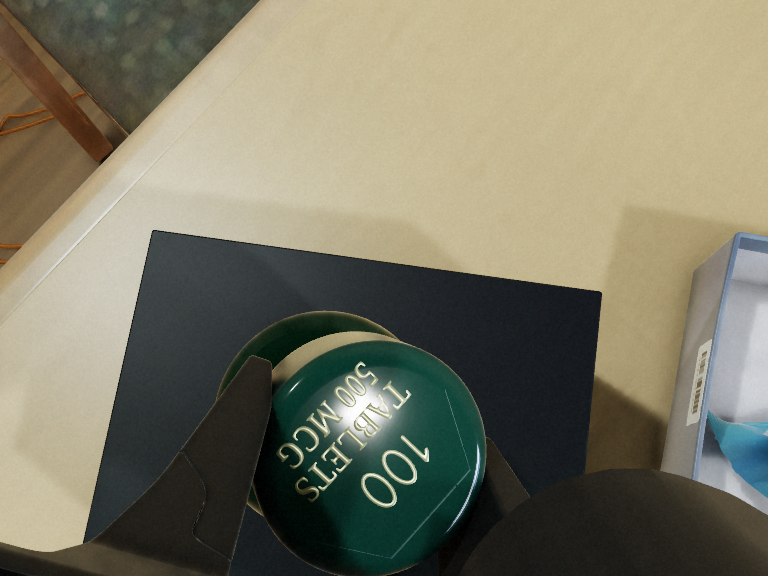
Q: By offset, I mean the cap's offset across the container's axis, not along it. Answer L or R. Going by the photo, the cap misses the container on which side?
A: R

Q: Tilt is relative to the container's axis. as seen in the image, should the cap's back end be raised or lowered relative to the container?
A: it should be raised.

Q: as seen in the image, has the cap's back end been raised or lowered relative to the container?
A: it's been lowered.

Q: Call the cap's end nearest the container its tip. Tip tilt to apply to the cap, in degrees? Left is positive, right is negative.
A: -17.3°

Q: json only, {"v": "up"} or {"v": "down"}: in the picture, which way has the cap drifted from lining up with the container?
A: {"v": "down"}

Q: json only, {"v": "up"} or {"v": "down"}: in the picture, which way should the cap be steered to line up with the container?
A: {"v": "up"}
